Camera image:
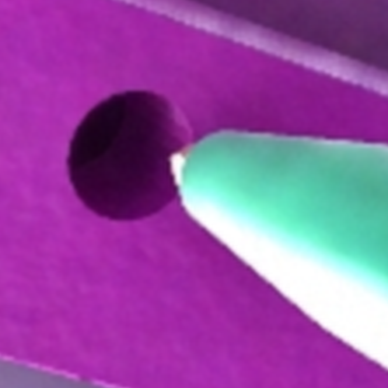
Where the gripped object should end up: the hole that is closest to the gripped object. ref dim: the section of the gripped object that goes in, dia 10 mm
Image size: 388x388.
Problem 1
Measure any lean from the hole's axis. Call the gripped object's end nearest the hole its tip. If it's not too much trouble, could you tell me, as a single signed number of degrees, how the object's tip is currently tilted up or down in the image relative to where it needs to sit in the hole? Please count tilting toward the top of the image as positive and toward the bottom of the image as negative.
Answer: -4°

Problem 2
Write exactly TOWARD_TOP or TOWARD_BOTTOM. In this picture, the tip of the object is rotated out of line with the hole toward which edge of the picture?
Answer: TOWARD_BOTTOM

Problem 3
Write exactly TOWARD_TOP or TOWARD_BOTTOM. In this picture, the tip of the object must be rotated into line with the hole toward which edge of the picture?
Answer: TOWARD_TOP

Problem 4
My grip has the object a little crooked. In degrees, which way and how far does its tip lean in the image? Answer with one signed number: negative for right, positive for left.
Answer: 4°

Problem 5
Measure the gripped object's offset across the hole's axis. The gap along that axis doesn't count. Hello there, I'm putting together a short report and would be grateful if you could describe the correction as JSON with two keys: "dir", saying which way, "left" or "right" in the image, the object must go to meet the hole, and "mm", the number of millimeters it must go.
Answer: {"dir": "left", "mm": 3}

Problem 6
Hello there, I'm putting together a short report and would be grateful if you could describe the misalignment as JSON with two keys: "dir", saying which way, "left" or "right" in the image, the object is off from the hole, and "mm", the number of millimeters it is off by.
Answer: {"dir": "right", "mm": 3}

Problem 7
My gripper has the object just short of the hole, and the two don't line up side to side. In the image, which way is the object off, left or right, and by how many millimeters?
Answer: Right, 3 mm
